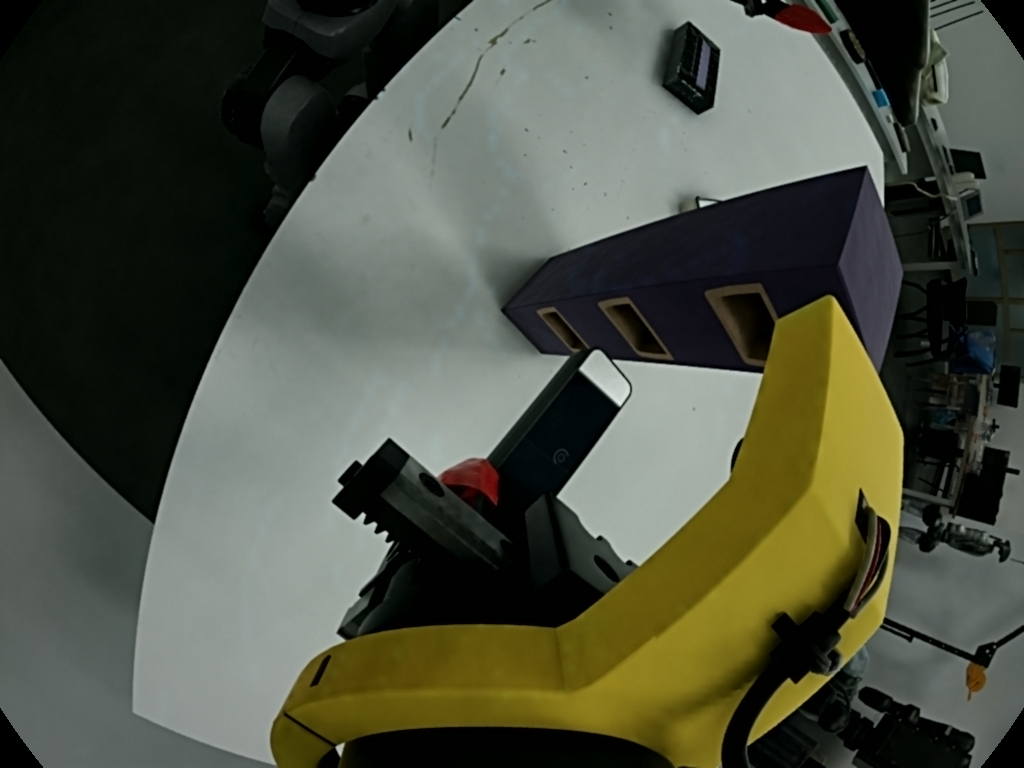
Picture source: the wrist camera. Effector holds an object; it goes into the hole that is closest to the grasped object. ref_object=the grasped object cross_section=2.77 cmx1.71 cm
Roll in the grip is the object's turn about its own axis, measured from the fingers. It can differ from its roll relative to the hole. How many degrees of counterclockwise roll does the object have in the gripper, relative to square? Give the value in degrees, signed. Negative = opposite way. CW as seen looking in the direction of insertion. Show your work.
Across its leading end, its midline runs from (587, 346) to (622, 386)
Square in the fingers, that would run from (585, 347) to (625, 386)
So it's rolled about 10° clockwise
So: -10
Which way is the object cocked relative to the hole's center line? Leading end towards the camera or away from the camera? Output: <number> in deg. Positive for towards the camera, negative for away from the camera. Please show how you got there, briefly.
If it were straight, the object would be seen about 69° from end-on
It's seen about 64° from end-on
Its back end leans 69 - 64 = 5° towards the camera, so its leading end points away from the camera
So: -5
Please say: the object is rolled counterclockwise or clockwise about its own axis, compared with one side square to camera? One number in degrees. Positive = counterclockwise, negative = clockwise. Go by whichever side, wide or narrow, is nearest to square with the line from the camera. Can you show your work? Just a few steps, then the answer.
Across its leading end, its midline runs from (587, 346) to (622, 386)
Square to the camera, that would run from (582, 349) to (628, 384)
So it's rolled about 26° clockwise
So: -26
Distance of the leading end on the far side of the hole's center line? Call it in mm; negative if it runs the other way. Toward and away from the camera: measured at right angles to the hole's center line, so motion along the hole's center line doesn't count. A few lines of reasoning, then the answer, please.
Leading end at (605, 366), hole at (634, 330)
Gap along the axis ≈ 23.7 mm
Pushed straight in, it lands at (635, 328)
Its miss has a component of 2.1 px towards the camera
Scale that way ≈ 1.0 px/mm
Offset = 2.1 / 1.0 = 2.1 mm
So: -2.1
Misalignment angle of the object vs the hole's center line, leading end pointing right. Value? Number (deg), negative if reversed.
-1
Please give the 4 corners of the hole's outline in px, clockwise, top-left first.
(602, 306), (629, 303), (667, 354), (639, 352)
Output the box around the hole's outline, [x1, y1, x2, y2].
[602, 303, 667, 354]
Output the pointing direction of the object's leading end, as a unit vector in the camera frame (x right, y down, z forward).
[0.62, -0.73, 0.28]
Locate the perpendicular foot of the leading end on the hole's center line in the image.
(605, 368)
